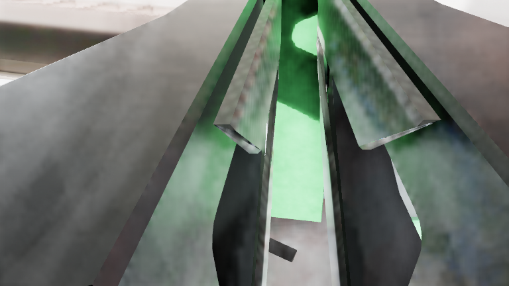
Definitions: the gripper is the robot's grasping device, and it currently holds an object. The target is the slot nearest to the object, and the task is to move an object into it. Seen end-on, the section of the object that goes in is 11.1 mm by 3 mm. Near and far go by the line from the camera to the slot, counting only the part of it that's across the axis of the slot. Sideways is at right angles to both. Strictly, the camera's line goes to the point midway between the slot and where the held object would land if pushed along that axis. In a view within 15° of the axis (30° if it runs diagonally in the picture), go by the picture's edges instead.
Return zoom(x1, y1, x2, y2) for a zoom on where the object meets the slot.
zoom(180, 6, 460, 286)
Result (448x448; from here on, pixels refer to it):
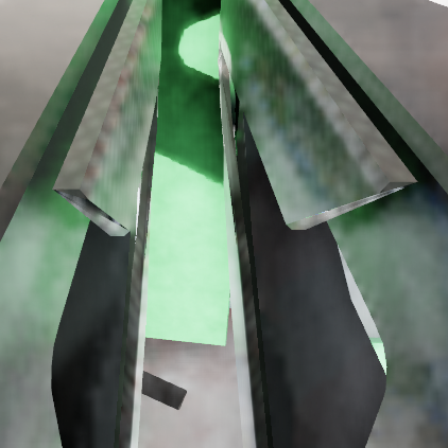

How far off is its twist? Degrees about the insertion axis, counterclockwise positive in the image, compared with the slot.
+13

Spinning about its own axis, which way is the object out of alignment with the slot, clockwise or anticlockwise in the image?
It's out anticlockwise.

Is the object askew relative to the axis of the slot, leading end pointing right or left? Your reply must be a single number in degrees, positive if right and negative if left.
13
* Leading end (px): (185, 333)

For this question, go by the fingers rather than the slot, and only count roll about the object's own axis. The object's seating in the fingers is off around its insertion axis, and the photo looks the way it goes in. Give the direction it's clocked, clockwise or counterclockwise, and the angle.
clockwise, 6°

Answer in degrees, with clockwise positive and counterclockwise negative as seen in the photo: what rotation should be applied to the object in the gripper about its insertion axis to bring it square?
-6°
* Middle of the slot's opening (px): (145, 383)

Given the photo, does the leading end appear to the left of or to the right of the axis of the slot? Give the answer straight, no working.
Right

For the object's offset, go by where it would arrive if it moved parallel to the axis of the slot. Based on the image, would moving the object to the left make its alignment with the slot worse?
No

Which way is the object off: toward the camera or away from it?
Away from the camera, 3 mm.

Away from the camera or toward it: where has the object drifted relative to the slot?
Away from it
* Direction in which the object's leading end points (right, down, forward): [0.04, 0.73, 0.69]
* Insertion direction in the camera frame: [-0.18, 0.68, 0.71]
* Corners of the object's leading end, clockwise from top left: (146, 321), (227, 329), (226, 346), (143, 338)
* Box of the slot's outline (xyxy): [102, 356, 187, 410]
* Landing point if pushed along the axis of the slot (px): (169, 372)
